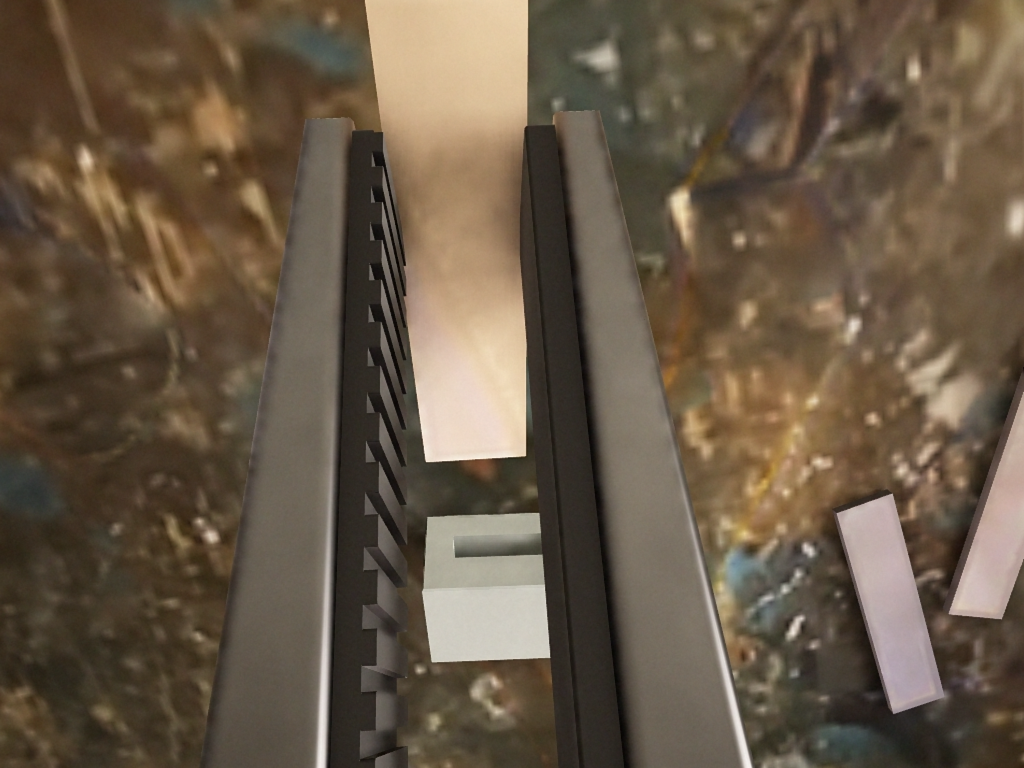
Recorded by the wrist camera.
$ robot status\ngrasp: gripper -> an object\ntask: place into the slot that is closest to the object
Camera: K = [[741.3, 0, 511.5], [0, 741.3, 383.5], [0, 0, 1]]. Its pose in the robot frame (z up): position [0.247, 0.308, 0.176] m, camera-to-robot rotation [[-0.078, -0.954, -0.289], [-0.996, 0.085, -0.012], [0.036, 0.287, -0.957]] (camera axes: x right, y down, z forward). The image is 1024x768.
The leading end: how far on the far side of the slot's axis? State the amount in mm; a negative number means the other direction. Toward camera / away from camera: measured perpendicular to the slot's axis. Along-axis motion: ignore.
-6

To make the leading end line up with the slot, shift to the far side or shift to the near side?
Far side

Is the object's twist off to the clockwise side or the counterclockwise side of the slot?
counterclockwise

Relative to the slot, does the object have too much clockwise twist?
No.

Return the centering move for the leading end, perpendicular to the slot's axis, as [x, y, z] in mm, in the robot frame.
[2.4, -3.7, -5.9]

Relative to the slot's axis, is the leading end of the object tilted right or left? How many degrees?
Right, 0.4°

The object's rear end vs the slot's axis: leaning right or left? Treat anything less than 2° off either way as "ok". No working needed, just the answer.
ok

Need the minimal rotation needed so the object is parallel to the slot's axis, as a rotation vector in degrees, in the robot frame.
[0, 0, 0]

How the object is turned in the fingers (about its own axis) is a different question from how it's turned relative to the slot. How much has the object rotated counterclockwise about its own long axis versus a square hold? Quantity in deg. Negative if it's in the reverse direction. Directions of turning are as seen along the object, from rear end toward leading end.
2.2

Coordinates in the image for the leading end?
[475, 453]

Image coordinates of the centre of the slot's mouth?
[500, 545]

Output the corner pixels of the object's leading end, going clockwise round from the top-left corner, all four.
[425, 450], [523, 443], [525, 456], [426, 463]

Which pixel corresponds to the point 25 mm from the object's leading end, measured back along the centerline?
[468, 319]

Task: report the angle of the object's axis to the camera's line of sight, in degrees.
44.2°

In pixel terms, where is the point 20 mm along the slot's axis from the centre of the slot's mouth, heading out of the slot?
[498, 472]

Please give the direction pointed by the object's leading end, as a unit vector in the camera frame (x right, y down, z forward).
[0.01, 0.76, 0.65]

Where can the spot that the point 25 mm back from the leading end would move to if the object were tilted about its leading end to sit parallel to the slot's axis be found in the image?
[469, 320]

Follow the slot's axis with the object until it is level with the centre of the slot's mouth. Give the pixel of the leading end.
[481, 575]
